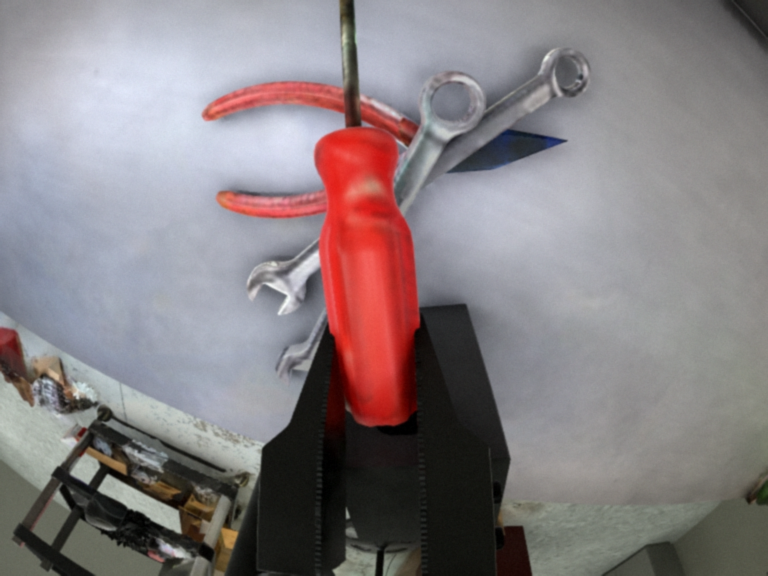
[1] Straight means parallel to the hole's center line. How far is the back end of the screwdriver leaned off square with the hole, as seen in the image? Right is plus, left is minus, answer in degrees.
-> 1.6°

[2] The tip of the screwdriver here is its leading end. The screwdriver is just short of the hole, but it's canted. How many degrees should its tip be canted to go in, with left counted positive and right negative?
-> -1.6°

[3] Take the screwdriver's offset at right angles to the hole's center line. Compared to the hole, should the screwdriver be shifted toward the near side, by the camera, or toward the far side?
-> Toward the far side, 12.8 mm.

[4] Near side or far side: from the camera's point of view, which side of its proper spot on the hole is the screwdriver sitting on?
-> Near side

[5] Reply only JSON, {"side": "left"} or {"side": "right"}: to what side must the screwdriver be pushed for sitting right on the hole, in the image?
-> {"side": "right"}

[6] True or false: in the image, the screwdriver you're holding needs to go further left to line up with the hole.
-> False

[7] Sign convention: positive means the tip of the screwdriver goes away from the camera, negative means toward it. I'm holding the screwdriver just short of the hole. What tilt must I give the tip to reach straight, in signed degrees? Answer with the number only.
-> 12.5

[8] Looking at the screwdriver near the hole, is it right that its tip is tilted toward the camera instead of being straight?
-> Yes

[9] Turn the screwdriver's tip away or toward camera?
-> away
